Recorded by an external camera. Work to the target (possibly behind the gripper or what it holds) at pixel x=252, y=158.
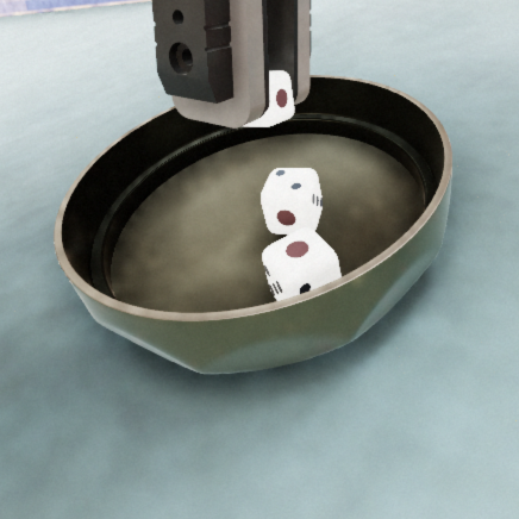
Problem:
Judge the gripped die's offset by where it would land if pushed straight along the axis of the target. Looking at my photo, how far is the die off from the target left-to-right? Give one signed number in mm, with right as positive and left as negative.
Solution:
+4.4 mm
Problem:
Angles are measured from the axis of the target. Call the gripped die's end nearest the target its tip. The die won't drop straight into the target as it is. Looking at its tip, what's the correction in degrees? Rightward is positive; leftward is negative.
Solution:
+5°
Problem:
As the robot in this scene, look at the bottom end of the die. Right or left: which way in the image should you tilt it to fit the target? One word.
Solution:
right
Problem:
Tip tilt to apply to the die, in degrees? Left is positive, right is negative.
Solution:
-5°
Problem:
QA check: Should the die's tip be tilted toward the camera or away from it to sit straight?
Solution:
The tip should be tilted 16° away from the camera.
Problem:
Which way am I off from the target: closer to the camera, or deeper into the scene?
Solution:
Deeper into the scene.
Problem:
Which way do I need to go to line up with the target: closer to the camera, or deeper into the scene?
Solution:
Closer to the camera.
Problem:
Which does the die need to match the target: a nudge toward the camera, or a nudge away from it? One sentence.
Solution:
It needs a nudge toward the camera.
